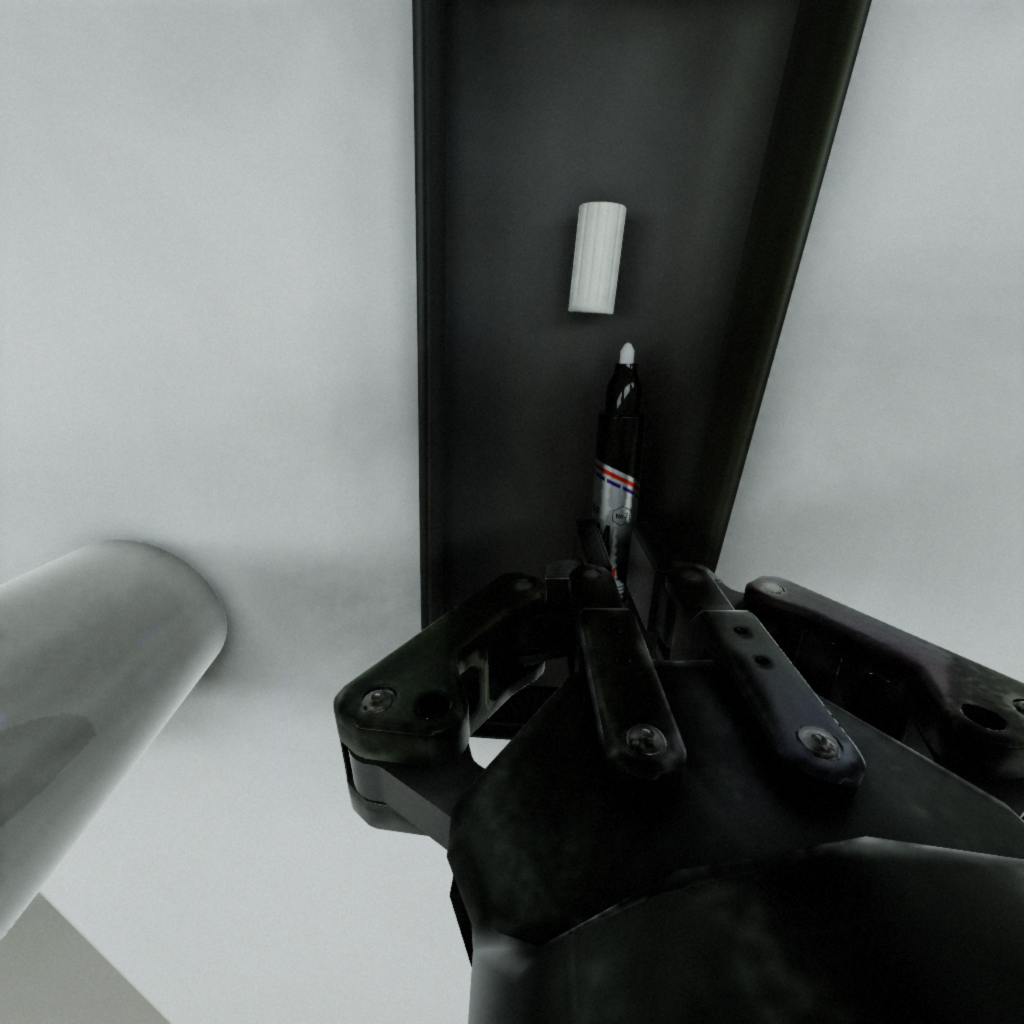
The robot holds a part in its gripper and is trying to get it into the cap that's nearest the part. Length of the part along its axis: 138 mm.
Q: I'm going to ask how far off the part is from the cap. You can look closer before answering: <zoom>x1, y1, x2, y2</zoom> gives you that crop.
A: <zoom>560, 270, 740, 450</zoom>
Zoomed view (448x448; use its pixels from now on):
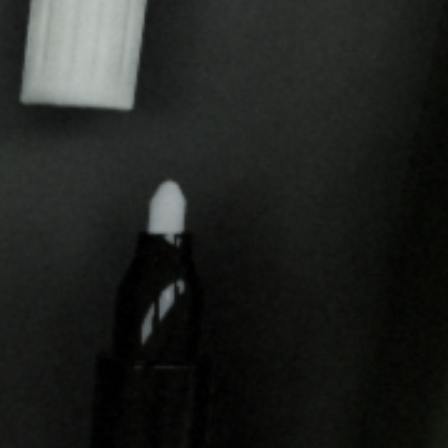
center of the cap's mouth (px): [75, 106]
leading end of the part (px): [169, 179]
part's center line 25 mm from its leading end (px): [152, 385]
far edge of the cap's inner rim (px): [77, 106]
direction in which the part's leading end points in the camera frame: [0.00, -0.93, -0.36]
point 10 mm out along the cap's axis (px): [65, 192]
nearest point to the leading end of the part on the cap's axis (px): [68, 171]
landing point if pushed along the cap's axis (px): [179, 113]
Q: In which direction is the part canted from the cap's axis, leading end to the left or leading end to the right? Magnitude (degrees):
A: left, 3.8°
